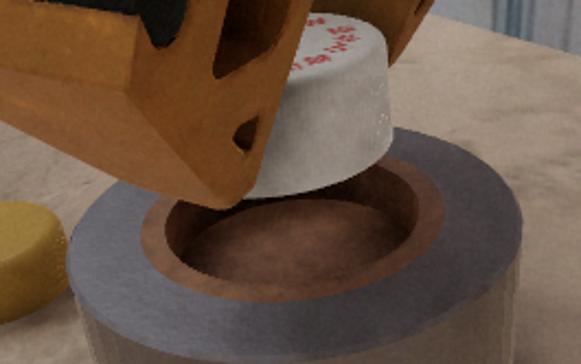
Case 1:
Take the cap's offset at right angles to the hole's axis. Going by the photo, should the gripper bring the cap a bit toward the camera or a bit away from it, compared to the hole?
A bit toward the camera, 1 mm.
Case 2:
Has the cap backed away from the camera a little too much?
Yes
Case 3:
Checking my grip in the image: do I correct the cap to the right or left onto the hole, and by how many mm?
Right, 1 mm
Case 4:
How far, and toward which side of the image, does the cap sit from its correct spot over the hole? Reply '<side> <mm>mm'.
left 1mm
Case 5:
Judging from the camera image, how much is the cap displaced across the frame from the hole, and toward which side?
1 mm toward the left
